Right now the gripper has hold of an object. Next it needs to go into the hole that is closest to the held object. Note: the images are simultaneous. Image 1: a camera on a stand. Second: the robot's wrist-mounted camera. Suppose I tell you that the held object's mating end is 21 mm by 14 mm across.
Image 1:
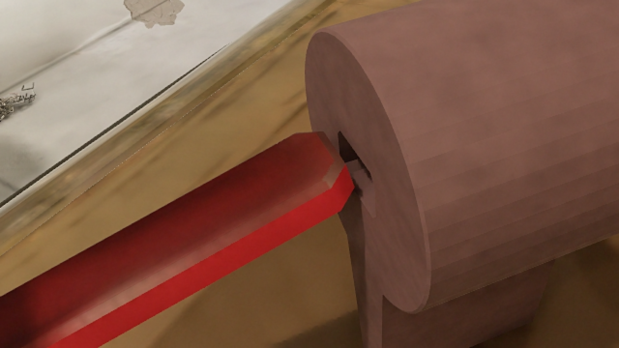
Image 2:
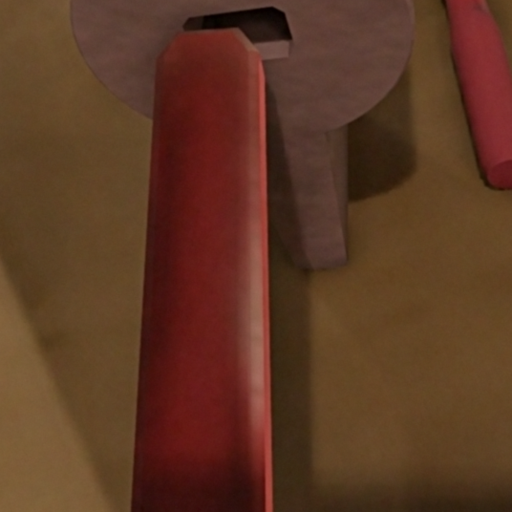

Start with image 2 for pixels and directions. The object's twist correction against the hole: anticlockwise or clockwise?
The twist correction is anticlockwise.
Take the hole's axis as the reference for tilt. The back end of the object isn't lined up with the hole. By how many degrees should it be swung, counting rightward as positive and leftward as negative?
-5°
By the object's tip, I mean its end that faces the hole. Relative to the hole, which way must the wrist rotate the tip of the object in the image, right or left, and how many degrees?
Right, 5 degrees
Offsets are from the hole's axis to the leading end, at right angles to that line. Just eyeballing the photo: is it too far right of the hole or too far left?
It's too far left.
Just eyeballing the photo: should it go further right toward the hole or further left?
It should go further right.
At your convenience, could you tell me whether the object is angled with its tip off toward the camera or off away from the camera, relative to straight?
Toward
